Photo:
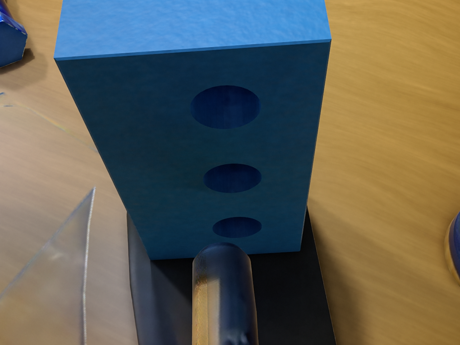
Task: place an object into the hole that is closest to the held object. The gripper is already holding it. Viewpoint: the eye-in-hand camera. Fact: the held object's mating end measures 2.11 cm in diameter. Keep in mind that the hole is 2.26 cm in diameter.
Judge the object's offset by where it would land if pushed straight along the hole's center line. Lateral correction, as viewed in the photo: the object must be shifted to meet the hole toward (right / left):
Right
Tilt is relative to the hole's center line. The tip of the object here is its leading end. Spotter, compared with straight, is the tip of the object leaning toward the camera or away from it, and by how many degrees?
Away from the camera, 16°
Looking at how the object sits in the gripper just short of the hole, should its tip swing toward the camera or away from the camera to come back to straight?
Its tip should swing 16° toward the camera.
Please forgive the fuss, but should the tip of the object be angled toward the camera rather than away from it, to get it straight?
Yes
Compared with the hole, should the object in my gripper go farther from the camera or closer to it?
It should go closer to the camera.
